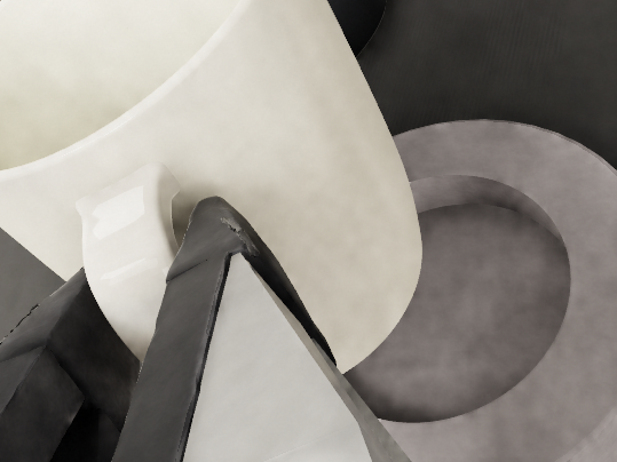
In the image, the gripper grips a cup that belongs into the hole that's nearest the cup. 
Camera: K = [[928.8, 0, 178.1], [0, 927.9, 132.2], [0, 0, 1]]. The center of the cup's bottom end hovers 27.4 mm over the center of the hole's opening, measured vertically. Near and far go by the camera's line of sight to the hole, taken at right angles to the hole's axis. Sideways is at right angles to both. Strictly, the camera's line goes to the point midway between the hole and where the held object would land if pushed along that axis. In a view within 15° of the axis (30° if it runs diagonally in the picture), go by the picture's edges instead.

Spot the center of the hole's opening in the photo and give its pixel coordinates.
(424, 288)
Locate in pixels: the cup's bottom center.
(302, 284)
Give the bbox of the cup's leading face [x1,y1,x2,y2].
[194, 186, 423, 398]
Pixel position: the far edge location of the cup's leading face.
(256, 219)
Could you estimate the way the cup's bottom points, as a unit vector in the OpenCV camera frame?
[0.53, 0.66, 0.53]
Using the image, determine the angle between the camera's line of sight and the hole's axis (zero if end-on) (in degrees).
37°
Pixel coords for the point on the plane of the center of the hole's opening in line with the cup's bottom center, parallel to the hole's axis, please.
(350, 339)
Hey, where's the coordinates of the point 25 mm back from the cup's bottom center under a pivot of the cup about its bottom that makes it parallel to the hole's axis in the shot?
(251, 226)
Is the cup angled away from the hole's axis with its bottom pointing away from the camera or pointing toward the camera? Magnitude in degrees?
Toward, 5°
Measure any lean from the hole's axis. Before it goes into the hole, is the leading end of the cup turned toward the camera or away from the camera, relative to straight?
toward
